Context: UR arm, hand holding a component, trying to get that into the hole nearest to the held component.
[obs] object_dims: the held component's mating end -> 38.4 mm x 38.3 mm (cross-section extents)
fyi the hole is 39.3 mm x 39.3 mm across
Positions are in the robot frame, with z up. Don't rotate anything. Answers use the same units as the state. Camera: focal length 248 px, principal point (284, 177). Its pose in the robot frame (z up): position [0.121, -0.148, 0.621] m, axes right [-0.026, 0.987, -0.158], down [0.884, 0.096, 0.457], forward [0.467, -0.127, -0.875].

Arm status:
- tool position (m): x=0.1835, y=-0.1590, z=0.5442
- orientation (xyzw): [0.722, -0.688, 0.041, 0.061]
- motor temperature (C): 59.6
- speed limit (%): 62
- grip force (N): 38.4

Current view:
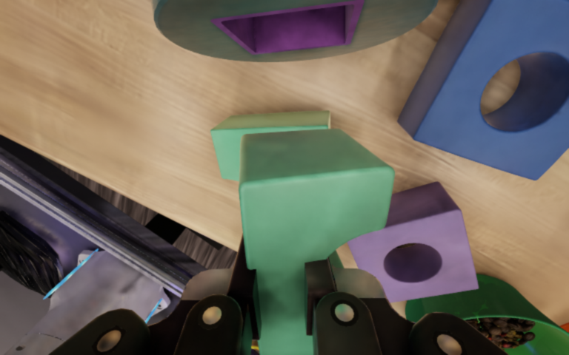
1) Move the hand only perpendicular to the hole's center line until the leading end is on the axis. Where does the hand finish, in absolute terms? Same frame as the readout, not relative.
x=0.1899, y=-0.1630, z=0.5196

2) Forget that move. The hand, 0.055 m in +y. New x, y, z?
x=0.1835, y=-0.1040, z=0.5442
